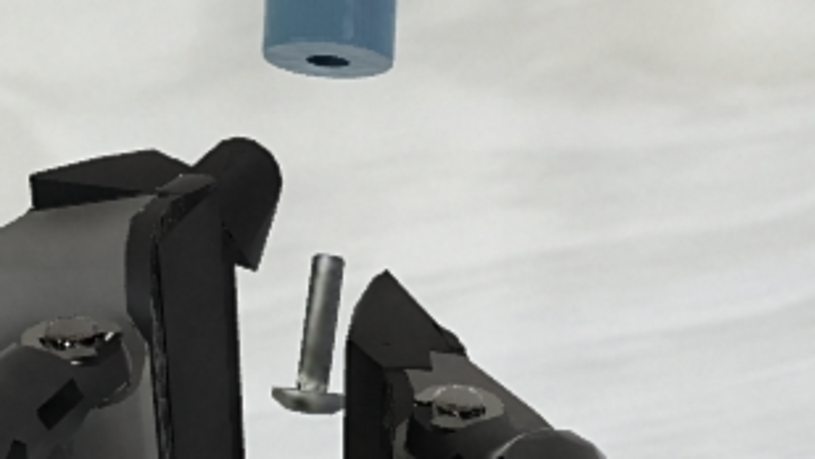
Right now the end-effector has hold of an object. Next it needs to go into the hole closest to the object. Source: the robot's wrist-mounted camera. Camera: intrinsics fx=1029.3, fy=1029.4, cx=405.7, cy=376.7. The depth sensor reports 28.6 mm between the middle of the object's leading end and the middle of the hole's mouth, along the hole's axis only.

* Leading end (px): [329, 255]
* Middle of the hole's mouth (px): [328, 61]
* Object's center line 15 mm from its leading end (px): [316, 358]
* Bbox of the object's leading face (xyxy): [312, 253, 345, 258]
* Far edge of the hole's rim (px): [327, 67]
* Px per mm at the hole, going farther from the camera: 1.8
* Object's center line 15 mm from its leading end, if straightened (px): [323, 359]
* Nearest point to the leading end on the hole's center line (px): [318, 256]
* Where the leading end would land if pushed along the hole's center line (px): [339, 56]

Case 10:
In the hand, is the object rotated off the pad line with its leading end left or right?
Right

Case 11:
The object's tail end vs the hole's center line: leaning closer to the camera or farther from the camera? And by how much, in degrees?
0°

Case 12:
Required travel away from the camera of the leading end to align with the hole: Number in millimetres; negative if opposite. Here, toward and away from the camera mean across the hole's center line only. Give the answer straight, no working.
3

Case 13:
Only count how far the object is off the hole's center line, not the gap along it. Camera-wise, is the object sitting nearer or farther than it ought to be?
nearer

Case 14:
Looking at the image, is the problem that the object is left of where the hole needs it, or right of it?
It's right of it.

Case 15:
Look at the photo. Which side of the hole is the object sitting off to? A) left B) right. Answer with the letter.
B
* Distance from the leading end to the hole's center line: 3 mm
